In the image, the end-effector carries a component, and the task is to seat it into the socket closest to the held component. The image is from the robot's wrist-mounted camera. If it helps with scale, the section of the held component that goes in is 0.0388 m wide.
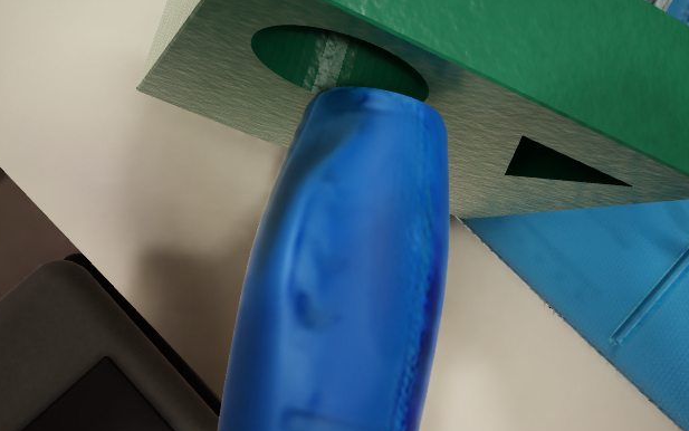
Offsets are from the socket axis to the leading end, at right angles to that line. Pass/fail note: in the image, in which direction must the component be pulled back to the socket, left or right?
Left

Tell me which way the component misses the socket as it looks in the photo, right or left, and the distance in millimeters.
Right, 10.4 millimeters

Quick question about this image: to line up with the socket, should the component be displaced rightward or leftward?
It should be displaced leftward.

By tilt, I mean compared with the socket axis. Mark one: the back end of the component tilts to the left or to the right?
right

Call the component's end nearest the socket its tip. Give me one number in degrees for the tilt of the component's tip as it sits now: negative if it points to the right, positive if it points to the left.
+5°

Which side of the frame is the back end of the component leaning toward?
Right
